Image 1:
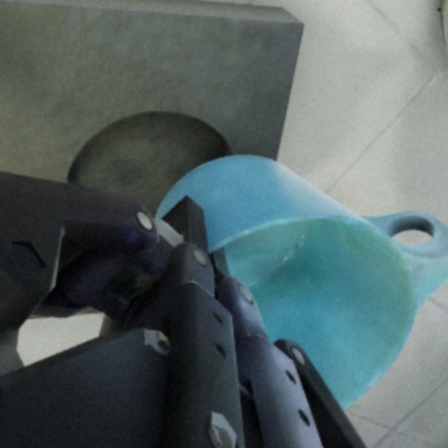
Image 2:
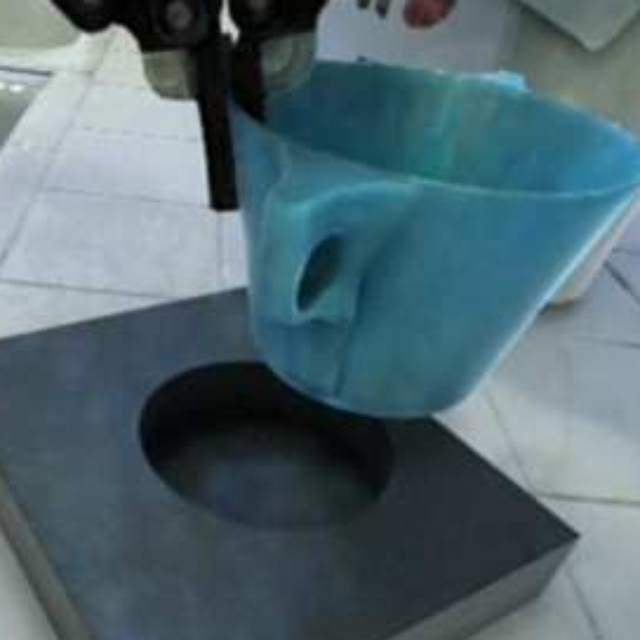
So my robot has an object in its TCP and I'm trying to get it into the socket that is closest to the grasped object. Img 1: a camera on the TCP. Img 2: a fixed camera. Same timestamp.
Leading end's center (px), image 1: (230, 221)
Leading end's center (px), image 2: (363, 351)
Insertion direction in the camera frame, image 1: [-0.25, -0.42, 0.87]
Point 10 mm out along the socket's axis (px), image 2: (272, 408)
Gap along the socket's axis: 23 mm
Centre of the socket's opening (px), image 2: (266, 434)
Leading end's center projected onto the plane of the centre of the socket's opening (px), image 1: (218, 190)
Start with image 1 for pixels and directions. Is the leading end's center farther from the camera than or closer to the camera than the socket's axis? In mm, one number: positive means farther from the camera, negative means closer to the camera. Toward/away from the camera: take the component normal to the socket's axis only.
13
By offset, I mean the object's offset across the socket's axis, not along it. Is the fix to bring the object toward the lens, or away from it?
Toward the lens, 13 mm.
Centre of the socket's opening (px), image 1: (155, 188)
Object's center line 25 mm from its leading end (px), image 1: (247, 259)
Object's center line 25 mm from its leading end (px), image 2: (387, 273)
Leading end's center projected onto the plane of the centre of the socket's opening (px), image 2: (345, 412)
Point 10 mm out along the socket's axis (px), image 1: (158, 201)
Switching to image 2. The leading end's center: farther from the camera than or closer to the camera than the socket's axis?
Farther
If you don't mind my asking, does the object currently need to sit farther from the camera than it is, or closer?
closer
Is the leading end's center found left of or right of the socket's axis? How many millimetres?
22 mm right
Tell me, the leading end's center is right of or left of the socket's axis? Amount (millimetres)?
22 mm right
